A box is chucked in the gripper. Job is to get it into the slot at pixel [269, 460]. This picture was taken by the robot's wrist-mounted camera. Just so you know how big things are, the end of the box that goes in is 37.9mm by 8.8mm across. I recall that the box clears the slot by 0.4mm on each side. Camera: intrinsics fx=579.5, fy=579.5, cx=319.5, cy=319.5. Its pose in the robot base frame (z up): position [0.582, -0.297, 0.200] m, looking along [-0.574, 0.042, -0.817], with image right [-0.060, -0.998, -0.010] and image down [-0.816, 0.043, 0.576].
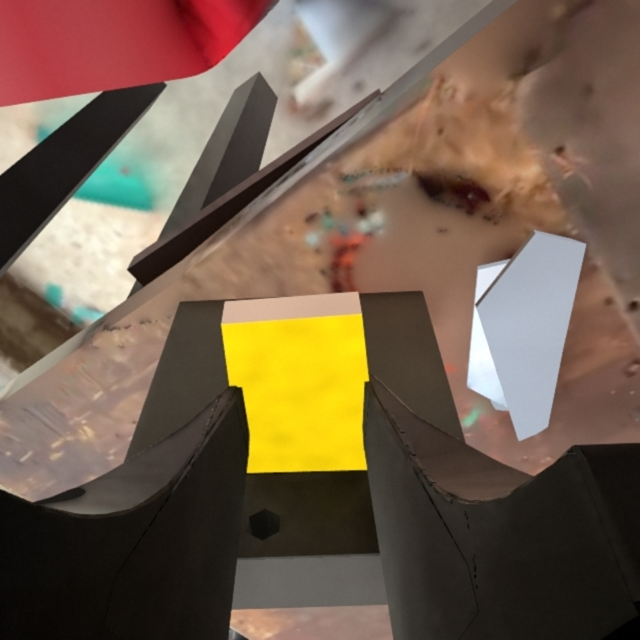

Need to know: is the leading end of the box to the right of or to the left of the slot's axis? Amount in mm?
Right, 11 mm
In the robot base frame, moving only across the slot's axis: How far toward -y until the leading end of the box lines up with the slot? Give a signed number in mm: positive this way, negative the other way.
-12
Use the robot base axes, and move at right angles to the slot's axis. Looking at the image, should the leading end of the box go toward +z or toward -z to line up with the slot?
-z
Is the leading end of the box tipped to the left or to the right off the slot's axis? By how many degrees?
Left, 3.2°
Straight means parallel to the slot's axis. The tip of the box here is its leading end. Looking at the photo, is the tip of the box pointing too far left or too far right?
It's pointing too far left.
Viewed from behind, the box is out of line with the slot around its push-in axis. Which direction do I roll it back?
Clockwise
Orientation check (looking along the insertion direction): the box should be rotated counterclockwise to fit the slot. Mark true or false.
False
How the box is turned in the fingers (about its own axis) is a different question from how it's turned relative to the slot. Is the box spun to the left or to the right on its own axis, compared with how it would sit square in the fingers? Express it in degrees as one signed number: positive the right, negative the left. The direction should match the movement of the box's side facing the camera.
1.1
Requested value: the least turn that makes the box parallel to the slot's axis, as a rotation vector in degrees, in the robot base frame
[0, 1, 3]
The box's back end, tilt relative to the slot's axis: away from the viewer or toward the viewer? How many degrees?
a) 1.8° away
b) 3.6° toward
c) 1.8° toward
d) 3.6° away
c
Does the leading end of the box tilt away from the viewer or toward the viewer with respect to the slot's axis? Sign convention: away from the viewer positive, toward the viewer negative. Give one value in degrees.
1.8
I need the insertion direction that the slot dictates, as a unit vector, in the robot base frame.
[-1.00, 0.01, 0.00]
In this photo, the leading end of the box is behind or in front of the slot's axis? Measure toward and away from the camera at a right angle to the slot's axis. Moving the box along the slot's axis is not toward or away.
In front
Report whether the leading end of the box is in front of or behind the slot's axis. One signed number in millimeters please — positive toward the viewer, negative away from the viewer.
3
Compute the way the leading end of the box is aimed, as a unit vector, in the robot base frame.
[-1.00, 0.07, -0.02]
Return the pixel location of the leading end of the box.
[309, 458]
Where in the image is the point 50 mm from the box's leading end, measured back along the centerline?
[309, 314]
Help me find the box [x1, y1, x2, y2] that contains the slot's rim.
[199, 445, 337, 476]
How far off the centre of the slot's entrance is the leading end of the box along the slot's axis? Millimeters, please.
2 mm
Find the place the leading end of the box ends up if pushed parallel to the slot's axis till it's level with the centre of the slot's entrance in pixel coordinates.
[310, 464]
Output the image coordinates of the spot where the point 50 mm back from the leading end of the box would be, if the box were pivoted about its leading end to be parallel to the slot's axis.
[296, 311]
